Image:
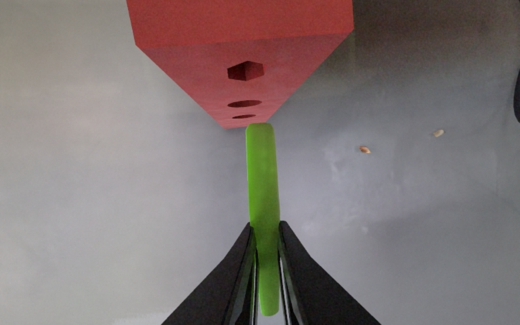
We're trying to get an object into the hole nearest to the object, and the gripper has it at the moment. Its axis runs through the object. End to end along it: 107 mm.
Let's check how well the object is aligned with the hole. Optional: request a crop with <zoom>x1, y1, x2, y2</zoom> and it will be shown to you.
<zoom>180, 80, 370, 270</zoom>
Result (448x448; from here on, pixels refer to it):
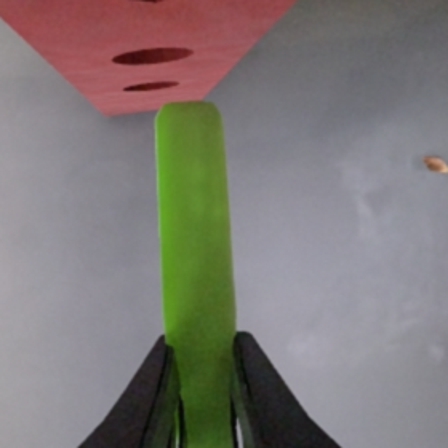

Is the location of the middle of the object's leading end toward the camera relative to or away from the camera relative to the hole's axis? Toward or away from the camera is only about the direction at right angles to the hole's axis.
toward

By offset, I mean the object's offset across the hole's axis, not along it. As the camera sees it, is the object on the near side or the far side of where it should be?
the near side

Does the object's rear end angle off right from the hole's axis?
no

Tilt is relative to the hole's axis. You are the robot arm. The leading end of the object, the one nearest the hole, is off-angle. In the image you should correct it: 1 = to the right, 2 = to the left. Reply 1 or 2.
2

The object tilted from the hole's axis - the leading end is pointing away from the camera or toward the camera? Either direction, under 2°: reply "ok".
away
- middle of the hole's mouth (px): [153, 56]
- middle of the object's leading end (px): [188, 104]
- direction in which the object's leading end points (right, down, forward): [-0.06, -1.00, -0.06]
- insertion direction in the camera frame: [-0.14, -0.98, -0.12]
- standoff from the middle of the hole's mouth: 13.8 mm
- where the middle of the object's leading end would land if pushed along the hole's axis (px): [179, 42]
